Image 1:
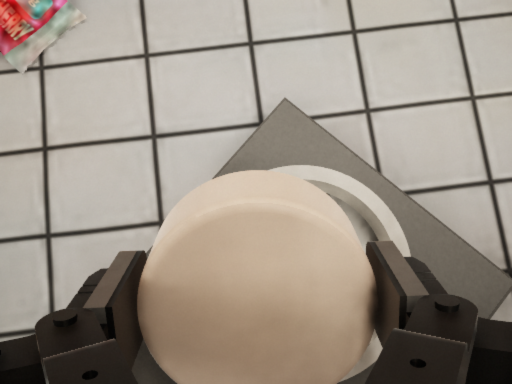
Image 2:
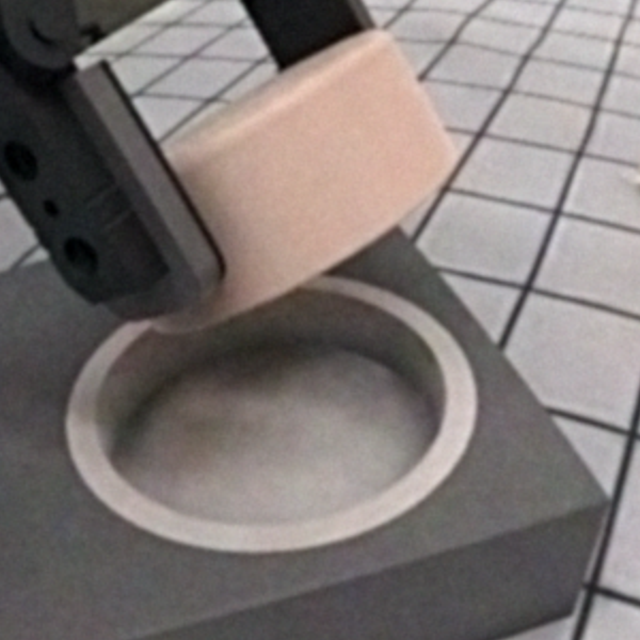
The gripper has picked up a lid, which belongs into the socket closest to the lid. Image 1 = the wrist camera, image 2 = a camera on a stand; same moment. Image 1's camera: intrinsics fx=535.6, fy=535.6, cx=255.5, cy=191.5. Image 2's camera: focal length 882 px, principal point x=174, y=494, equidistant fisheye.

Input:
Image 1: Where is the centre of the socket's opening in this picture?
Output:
x=302, y=271
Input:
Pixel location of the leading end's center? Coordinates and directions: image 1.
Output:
x=256, y=269
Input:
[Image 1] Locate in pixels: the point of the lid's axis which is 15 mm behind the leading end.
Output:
x=257, y=294
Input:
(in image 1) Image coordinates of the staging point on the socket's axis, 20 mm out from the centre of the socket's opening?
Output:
x=308, y=267
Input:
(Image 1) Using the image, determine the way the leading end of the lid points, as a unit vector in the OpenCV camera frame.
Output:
[-0.01, -0.33, 0.94]
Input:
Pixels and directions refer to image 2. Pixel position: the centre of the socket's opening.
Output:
x=268, y=388
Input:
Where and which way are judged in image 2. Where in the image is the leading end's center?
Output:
x=301, y=234
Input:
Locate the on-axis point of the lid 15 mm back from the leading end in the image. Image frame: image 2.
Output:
x=258, y=164
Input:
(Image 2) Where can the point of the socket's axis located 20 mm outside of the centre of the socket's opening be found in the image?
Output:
x=258, y=302
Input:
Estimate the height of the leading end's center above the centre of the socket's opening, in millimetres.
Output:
25
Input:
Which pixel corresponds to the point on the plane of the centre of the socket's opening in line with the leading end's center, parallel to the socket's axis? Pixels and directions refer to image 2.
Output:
x=310, y=340
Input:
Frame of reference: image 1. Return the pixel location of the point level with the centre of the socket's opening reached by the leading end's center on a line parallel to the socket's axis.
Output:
x=256, y=273
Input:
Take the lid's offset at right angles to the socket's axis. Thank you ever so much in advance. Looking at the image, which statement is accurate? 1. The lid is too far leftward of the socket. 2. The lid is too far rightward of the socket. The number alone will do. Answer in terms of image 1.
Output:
1
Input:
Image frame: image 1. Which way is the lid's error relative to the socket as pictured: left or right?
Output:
Left
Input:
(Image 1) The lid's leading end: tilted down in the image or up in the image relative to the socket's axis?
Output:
up
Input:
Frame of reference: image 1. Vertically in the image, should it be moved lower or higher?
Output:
Higher
